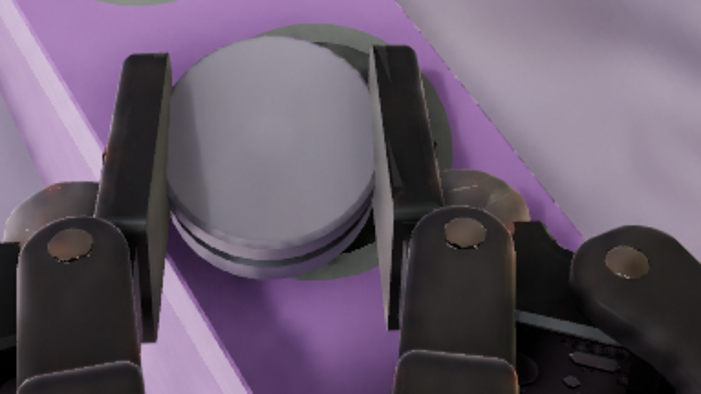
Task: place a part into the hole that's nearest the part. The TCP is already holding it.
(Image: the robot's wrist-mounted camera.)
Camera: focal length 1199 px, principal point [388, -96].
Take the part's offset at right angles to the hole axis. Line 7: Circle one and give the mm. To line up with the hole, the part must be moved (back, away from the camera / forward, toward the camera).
Back, away from the camera, 6.8 mm
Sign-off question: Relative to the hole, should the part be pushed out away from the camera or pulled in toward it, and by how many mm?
Out away from the camera, 6.8 mm
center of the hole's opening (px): [316, 143]
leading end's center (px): [271, 176]
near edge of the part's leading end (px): [265, 282]
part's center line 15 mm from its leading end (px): [270, 136]
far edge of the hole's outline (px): [319, 41]
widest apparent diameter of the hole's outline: 230 px
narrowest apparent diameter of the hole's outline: 213 px
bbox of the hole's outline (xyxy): [200, 42, 430, 256]
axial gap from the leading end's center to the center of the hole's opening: 2.0 mm
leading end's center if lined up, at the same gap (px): [316, 138]
